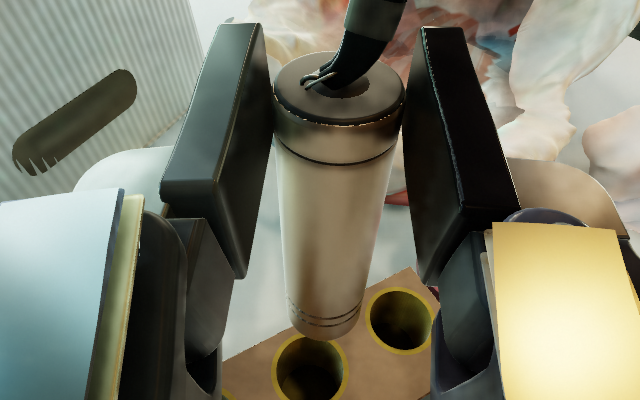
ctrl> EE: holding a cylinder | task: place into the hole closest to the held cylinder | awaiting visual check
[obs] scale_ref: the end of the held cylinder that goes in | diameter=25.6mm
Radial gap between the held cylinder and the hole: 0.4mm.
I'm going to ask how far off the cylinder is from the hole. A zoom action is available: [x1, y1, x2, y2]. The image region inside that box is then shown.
[110, 50, 460, 400]
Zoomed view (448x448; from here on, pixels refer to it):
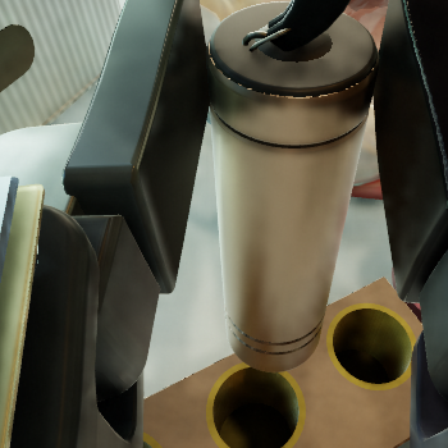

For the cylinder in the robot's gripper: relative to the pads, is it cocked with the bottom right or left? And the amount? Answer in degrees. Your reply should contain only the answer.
2.5° left

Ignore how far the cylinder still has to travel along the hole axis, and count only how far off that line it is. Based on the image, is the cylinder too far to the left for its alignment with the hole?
No

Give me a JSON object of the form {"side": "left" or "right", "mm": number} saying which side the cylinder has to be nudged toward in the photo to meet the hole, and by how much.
{"side": "left", "mm": 4.0}

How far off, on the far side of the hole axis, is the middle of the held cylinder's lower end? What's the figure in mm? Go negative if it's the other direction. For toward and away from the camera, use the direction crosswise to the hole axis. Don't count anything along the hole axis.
11.5

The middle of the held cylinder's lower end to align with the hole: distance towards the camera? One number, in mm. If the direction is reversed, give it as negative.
11.5

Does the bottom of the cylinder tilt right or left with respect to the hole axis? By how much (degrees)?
0.1° left

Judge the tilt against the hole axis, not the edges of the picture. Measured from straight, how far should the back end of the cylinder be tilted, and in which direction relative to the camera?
2.0°, toward the camera

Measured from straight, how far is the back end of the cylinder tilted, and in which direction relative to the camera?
2.0°, away from the camera

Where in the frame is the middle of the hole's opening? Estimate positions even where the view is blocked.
(256, 409)

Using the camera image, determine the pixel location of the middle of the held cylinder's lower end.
(273, 328)

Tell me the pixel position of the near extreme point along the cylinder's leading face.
(271, 374)

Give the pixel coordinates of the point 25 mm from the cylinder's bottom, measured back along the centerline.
(276, 278)

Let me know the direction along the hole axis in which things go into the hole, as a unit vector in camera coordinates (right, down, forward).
[-0.02, 0.65, 0.76]

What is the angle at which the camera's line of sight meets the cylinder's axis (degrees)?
27.4

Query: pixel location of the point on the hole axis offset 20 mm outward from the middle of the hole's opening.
(256, 385)

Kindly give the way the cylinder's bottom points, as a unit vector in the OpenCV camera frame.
[-0.03, 0.67, 0.74]

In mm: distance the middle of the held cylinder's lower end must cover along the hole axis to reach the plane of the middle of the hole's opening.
32.1 mm

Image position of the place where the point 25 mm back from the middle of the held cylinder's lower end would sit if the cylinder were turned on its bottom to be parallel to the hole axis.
(276, 281)

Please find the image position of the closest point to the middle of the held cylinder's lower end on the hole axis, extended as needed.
(256, 369)

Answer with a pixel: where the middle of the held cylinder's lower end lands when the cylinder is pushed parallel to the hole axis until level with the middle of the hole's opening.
(270, 372)
